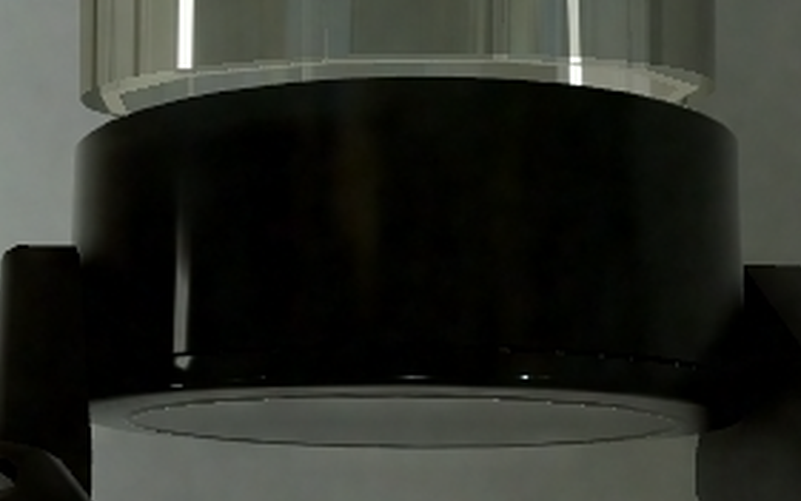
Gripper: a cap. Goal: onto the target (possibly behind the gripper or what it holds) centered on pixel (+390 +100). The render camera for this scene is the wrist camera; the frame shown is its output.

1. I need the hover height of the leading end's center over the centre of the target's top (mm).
4.5 mm

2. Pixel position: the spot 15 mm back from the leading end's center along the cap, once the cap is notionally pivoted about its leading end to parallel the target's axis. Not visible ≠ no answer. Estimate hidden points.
(397, 339)

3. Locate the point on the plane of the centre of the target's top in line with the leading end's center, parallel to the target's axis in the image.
(396, 106)

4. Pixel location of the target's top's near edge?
(389, 58)

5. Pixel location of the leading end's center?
(396, 159)

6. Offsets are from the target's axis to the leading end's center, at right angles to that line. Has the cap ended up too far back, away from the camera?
Yes

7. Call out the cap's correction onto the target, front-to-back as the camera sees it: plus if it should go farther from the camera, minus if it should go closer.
-3.9 mm

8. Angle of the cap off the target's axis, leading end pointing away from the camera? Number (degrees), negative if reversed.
7

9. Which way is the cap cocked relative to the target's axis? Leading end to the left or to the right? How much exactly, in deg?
0 degrees

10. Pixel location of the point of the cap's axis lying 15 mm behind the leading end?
(397, 337)

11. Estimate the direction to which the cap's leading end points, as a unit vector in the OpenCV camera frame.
[0.03, -0.99, 0.17]

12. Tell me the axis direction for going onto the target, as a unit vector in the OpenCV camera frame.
[0.00, -1.00, 0.04]
